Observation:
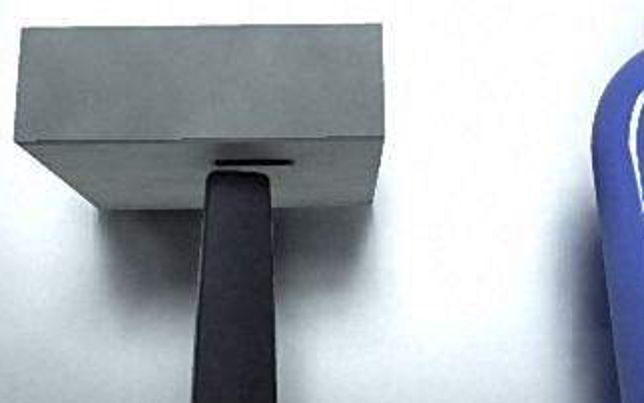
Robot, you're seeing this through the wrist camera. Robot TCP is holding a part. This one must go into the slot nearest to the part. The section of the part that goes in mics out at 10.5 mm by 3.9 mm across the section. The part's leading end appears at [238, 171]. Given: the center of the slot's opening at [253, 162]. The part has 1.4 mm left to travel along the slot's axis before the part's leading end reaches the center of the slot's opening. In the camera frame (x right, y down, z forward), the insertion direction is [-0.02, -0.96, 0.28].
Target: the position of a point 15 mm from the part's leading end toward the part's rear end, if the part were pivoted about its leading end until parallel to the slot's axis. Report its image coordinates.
[237, 269]

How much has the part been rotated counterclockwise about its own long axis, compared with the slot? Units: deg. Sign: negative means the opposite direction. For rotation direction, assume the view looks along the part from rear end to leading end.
-16

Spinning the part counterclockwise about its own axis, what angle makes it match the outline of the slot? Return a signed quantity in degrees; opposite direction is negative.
16

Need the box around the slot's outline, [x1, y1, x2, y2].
[214, 158, 291, 166]

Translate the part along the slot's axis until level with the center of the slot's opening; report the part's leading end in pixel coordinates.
[238, 162]

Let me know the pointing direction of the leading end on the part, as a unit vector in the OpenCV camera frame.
[-0.02, -0.94, 0.35]

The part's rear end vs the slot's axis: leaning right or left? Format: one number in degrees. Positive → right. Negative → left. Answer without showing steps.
0

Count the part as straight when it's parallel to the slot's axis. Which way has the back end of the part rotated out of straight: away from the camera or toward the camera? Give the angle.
Toward the camera, 4°

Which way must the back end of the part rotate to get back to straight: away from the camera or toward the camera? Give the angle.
Away from the camera, 4°

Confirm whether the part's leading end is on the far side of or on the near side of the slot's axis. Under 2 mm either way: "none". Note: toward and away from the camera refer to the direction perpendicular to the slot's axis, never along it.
none
